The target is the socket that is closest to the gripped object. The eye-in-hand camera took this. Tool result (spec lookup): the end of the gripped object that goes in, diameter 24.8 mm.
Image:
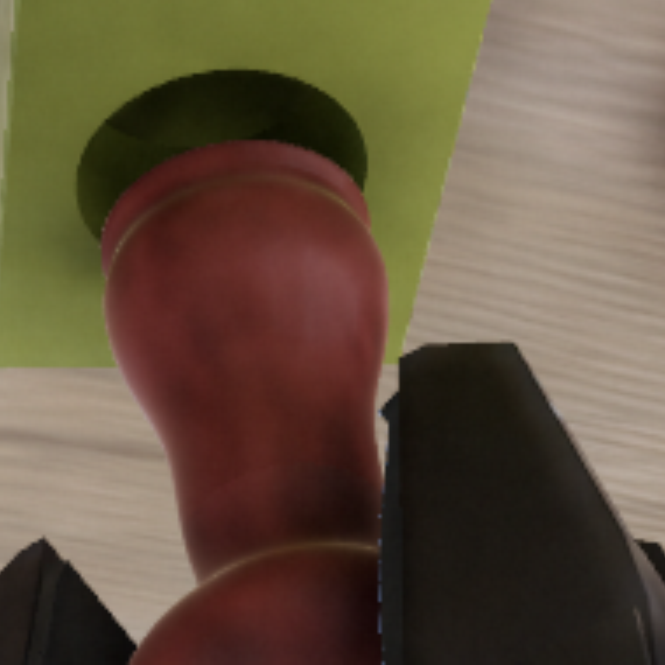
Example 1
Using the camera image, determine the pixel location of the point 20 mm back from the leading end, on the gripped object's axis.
[266, 413]
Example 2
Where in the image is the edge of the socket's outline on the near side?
[204, 71]
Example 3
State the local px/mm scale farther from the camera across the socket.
7.9
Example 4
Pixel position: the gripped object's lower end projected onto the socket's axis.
[225, 200]
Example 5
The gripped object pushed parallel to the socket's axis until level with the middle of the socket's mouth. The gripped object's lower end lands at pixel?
[231, 214]
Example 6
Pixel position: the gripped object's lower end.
[234, 235]
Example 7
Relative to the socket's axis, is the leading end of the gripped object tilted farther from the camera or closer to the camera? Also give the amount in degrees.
1° farther
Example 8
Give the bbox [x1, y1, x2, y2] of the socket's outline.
[76, 69, 367, 280]
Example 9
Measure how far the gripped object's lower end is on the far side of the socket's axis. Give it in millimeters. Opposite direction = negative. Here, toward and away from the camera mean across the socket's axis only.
4.6
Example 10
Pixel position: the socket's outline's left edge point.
[77, 202]
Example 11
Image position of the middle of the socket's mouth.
[222, 179]
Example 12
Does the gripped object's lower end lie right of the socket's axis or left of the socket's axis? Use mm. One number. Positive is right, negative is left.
0.3
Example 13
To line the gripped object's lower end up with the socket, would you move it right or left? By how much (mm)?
0.3 mm left
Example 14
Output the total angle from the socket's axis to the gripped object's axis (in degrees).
1
